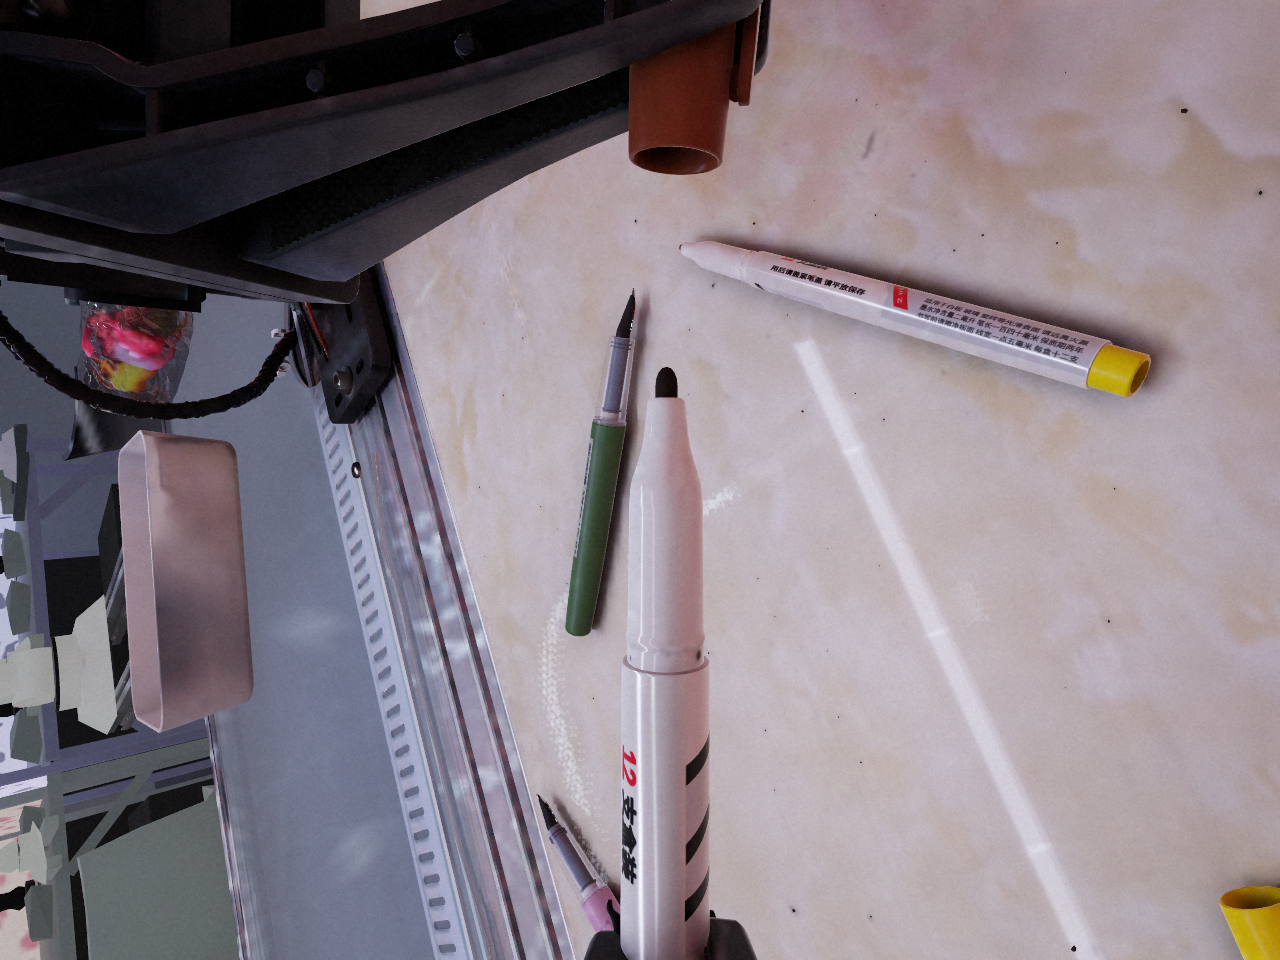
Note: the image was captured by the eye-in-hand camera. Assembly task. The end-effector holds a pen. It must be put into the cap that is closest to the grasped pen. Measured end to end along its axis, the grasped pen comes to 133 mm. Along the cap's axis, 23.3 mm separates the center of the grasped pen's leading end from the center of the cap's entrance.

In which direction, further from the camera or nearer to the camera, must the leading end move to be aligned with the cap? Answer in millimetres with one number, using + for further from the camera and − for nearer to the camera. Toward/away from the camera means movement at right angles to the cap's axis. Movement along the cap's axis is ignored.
5.3
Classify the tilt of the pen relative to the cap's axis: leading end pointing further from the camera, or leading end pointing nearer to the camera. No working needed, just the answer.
Further
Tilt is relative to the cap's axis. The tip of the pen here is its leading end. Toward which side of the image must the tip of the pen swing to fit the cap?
Right
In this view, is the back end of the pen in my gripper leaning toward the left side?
No
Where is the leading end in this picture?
[666, 366]
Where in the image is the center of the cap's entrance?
[675, 161]
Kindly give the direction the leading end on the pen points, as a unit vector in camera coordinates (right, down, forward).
[0.00, -1.00, -0.08]
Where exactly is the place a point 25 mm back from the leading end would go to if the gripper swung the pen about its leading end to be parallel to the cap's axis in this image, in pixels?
[653, 589]
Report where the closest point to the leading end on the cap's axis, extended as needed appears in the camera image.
[663, 368]
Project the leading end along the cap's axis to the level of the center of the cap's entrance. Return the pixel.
[679, 145]
